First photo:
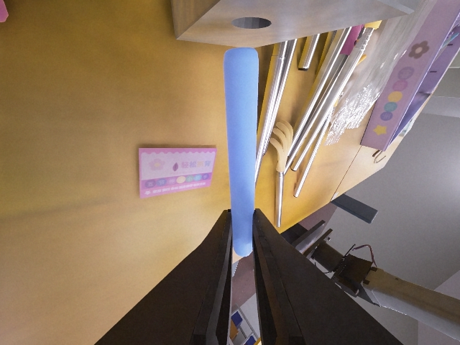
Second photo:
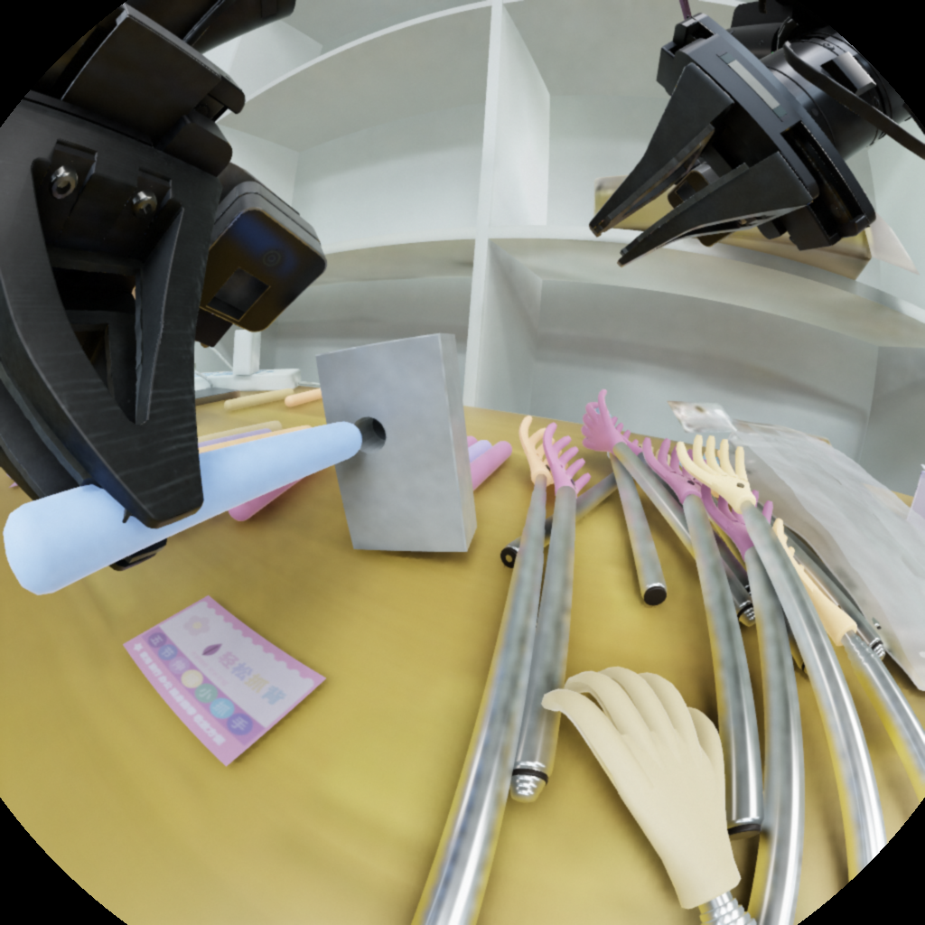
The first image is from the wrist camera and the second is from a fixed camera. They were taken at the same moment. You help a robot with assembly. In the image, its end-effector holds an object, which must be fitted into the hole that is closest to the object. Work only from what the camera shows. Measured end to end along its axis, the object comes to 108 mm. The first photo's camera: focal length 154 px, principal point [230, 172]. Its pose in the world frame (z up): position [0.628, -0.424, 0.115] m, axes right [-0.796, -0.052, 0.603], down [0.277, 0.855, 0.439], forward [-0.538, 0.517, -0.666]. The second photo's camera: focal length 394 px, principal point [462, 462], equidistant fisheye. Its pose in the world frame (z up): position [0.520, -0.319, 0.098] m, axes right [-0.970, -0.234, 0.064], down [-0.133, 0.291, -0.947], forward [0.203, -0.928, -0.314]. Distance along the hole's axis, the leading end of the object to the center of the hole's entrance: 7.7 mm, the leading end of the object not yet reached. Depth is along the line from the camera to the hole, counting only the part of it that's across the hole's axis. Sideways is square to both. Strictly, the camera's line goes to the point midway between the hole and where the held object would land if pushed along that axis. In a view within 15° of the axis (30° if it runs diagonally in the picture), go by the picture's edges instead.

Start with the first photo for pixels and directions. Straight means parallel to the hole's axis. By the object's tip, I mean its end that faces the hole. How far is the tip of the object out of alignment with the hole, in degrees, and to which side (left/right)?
4.7 degrees, left
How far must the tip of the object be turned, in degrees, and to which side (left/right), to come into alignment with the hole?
4.7 degrees, right
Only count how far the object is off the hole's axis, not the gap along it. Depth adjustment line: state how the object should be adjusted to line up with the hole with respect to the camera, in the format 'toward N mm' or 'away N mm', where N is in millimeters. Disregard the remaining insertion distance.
away 3 mm
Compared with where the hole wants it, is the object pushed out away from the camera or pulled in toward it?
Pulled in
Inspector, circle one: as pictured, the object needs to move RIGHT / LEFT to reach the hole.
Right
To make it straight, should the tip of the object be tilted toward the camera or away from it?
The tip should be tilted 4.2° toward the camera.
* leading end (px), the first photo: [240, 51]
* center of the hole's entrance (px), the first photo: [251, 23]
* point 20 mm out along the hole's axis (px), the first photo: [246, 90]
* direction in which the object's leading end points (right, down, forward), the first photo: [-0.05, -0.89, -0.46]
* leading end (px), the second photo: [347, 438]
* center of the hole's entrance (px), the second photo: [368, 435]
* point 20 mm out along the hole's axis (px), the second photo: [341, 450]
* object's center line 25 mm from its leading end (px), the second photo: [308, 451]
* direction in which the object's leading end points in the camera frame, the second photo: [0.19, -0.19, 0.96]
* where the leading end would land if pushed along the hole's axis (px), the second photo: [357, 433]
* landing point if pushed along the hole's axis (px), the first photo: [242, 20]
